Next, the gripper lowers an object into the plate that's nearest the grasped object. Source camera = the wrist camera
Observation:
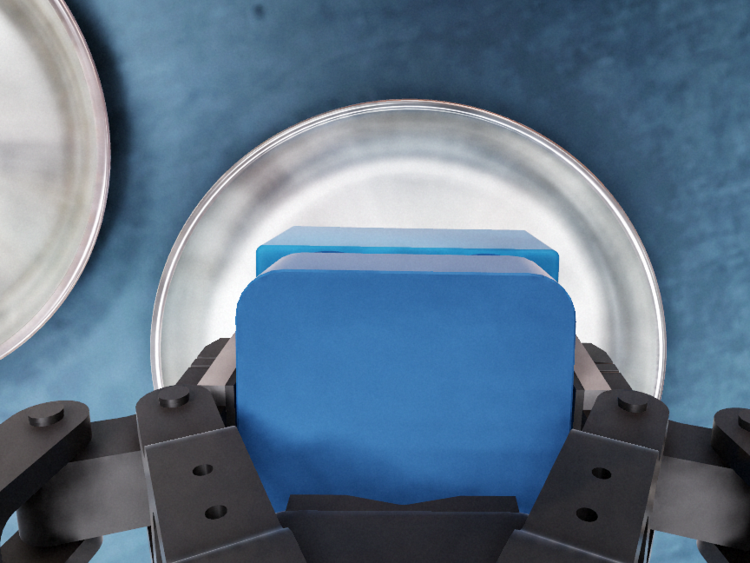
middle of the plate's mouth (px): x=410, y=361
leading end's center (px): x=407, y=344
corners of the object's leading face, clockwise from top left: x=288, y=225, x=529, y=229, x=520, y=457, x=289, y=455
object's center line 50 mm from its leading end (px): x=405, y=423
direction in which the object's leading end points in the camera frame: [-0.02, -0.12, 0.99]
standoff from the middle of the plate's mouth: 3 mm
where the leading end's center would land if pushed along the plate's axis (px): x=407, y=340
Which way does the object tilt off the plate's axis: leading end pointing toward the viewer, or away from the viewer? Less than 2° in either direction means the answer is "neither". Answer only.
neither
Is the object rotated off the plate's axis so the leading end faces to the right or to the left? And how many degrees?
0°
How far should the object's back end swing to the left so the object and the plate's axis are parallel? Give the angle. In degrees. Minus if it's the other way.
0
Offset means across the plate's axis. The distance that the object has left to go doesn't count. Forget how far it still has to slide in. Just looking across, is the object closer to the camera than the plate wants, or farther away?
closer
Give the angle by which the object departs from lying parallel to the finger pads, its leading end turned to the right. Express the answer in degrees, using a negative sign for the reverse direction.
0
